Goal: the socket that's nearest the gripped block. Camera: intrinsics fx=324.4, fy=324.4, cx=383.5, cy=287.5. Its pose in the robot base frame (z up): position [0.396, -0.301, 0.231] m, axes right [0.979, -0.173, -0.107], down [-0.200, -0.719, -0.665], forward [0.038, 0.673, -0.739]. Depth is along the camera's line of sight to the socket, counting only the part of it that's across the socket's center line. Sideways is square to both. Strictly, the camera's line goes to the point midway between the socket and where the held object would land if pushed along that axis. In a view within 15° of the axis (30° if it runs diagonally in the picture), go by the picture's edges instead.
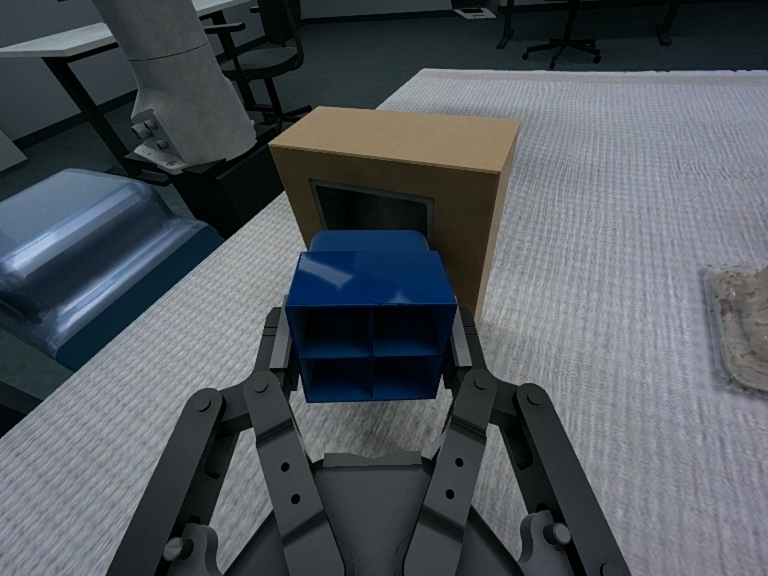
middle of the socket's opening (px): [374, 241]
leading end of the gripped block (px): [369, 277]
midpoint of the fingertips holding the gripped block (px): [371, 307]
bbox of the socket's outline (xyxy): [314, 184, 427, 291]
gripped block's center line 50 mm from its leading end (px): [371, 344]
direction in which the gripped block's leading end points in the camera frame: [-0.05, -0.63, 0.78]
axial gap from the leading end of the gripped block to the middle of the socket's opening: 19.2 mm
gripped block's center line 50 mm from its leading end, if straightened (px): [324, 349]
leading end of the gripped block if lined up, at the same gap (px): [359, 263]
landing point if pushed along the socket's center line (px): [383, 255]
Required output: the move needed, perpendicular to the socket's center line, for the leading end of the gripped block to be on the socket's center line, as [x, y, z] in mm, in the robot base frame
[-3.7, 2.5, 9.2]
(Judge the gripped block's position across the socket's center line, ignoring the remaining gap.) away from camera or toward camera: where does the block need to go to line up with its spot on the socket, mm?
toward camera, 5.6 mm
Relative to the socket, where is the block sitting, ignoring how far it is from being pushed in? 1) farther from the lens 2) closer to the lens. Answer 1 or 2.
1
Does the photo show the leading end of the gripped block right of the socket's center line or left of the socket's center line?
right
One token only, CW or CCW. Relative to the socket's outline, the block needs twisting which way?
CCW
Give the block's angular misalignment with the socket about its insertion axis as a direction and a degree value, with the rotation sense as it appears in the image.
clockwise 5 deg
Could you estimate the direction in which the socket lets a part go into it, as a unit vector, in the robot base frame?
[0.56, 0.83, 0.00]
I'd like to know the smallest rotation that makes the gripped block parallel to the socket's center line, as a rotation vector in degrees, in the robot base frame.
[8, -5, -28]
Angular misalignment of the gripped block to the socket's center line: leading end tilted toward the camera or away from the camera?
away
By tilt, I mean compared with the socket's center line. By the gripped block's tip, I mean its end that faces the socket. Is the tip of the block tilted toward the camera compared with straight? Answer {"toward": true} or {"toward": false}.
{"toward": false}
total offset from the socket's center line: 10.2 mm
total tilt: 29 degrees
